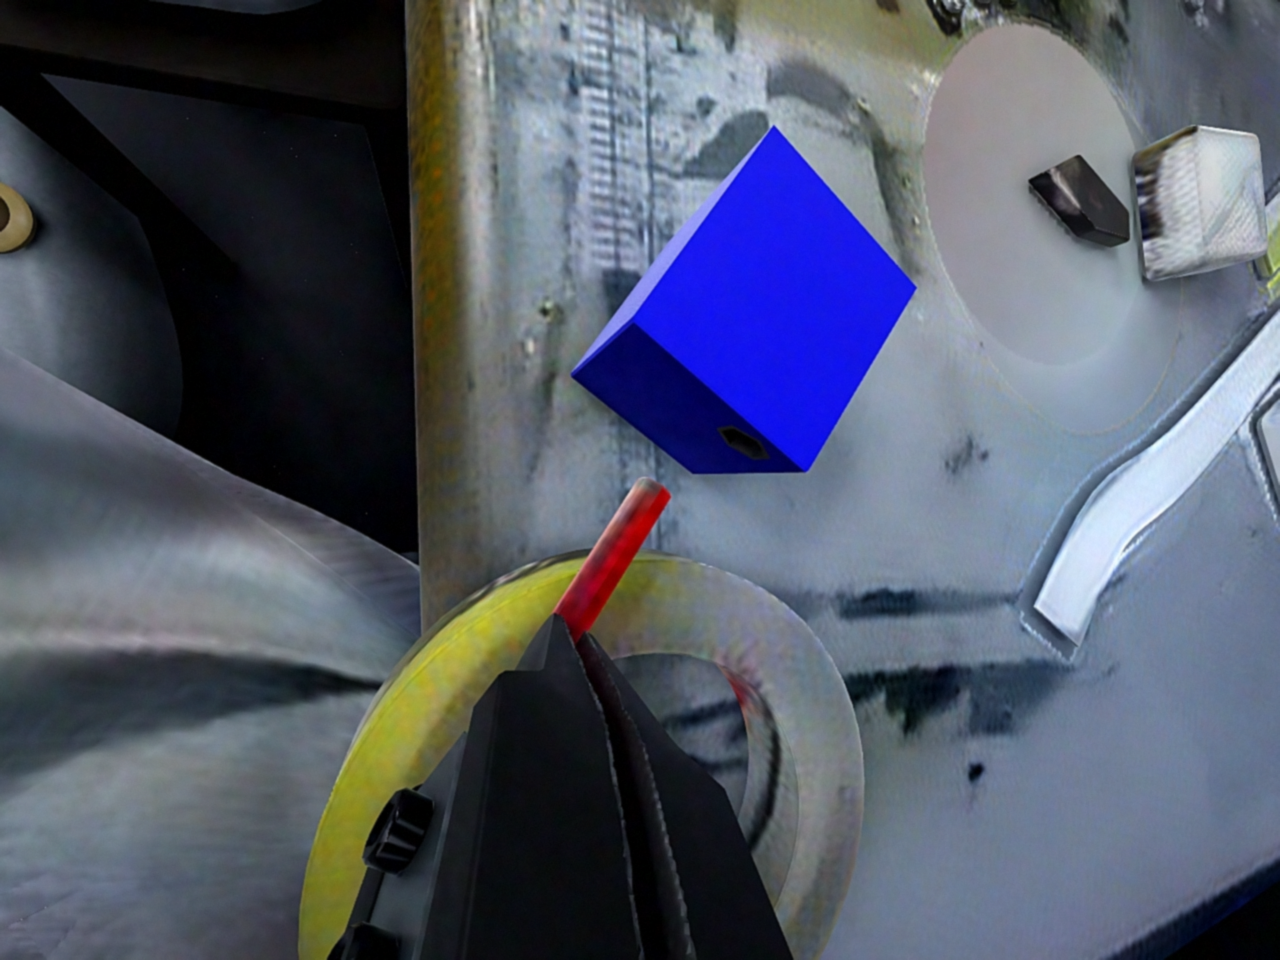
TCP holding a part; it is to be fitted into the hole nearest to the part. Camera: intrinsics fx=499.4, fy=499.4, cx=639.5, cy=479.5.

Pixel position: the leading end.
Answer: [656, 485]
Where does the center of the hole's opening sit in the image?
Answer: [743, 443]
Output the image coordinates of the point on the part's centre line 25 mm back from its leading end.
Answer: [579, 606]
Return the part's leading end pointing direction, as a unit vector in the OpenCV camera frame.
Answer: [0.53, -0.82, 0.21]
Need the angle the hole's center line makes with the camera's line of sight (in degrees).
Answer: 69°
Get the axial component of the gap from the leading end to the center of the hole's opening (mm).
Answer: 15.0 mm
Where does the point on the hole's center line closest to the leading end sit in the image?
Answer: [700, 511]
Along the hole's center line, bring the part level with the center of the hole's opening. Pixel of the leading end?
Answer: [699, 419]
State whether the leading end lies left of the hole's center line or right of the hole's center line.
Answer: Left
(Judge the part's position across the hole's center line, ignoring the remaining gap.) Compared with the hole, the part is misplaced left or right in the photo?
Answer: Left
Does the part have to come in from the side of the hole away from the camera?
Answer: Yes
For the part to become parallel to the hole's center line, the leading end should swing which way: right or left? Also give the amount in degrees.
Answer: Right, 1°
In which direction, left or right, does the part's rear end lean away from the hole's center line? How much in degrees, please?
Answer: Right, 1°
